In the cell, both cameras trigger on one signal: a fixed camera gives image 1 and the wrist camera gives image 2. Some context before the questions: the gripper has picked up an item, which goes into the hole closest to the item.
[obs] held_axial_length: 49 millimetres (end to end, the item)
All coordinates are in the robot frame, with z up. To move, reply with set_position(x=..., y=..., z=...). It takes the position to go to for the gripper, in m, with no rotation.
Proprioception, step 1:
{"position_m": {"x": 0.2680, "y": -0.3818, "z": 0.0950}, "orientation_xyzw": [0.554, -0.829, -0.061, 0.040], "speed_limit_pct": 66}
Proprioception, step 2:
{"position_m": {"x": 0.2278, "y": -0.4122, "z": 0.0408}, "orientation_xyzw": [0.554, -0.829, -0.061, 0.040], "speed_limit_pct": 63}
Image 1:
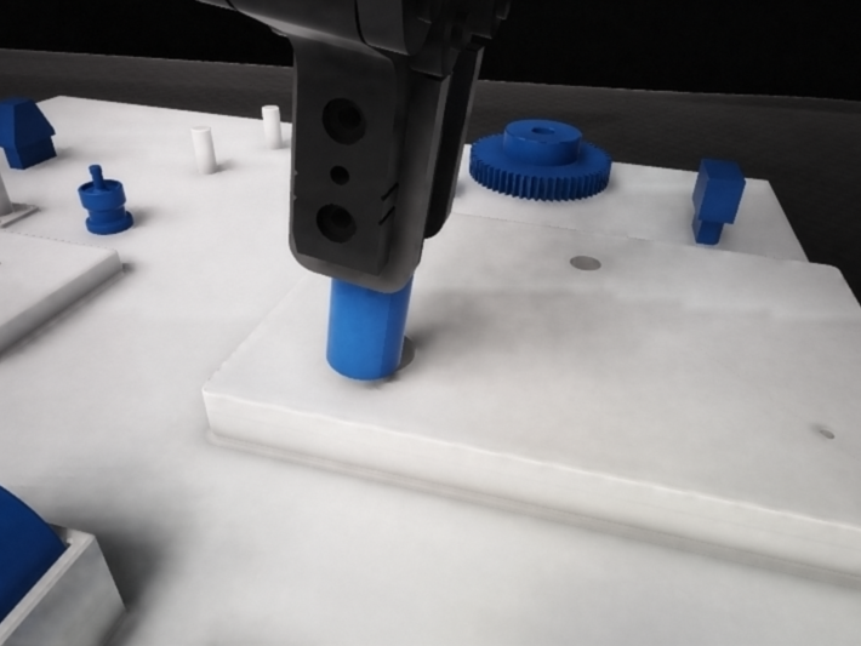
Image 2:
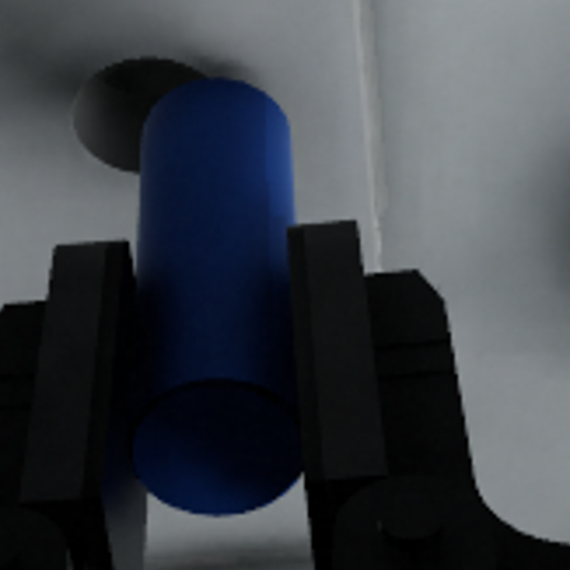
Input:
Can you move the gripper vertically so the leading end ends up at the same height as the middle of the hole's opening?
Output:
set_position(x=0.2278, y=-0.4122, z=0.0374)

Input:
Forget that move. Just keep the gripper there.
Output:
set_position(x=0.2278, y=-0.4122, z=0.0408)

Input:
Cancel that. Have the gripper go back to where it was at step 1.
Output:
set_position(x=0.2680, y=-0.3818, z=0.0950)
